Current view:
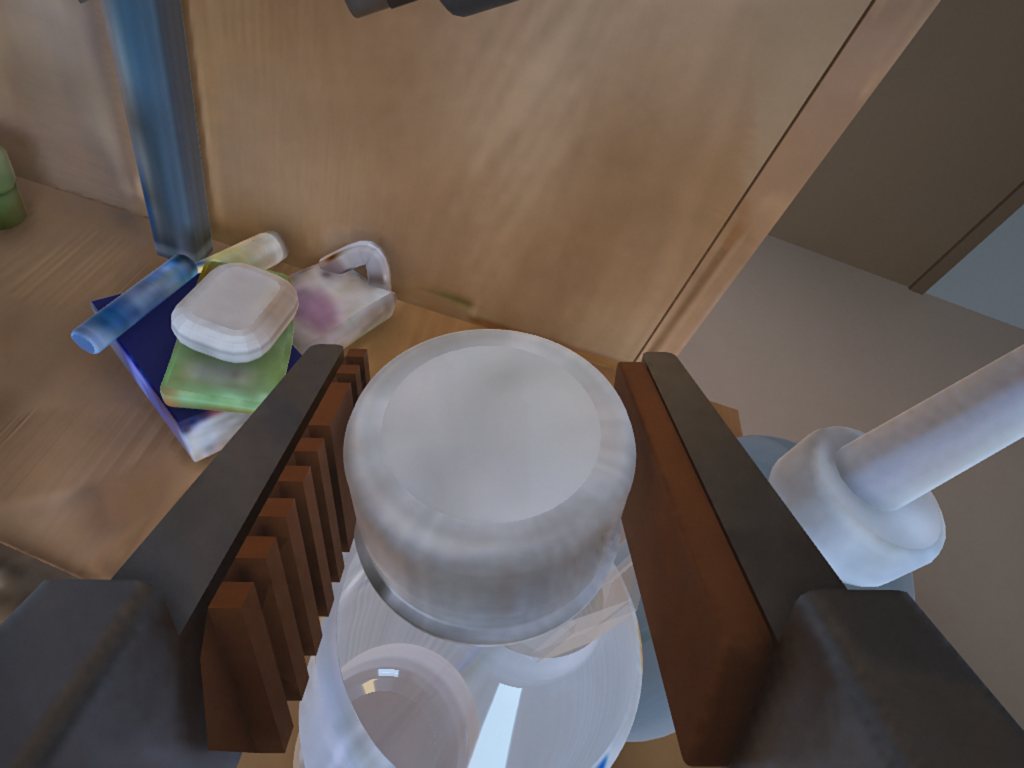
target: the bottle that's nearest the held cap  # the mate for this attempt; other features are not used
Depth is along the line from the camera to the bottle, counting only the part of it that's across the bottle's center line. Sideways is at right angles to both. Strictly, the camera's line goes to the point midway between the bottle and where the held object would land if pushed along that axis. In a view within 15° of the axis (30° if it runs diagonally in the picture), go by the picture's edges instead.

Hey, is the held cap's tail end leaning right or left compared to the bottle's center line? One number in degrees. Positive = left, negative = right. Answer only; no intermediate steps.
12
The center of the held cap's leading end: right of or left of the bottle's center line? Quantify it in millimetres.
9.5 mm left
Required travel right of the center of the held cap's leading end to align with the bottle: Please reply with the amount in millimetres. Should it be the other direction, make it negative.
9.5
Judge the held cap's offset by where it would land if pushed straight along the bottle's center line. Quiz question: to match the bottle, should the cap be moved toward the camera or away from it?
Away from it
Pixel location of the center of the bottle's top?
(566, 534)
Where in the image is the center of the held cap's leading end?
(488, 510)
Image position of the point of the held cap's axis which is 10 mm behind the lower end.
(490, 463)
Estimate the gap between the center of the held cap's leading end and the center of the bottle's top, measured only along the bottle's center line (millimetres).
6.1
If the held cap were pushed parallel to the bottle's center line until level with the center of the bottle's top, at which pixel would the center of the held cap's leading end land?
(475, 532)
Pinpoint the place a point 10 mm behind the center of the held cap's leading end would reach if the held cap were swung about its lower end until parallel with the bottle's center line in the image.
(514, 466)
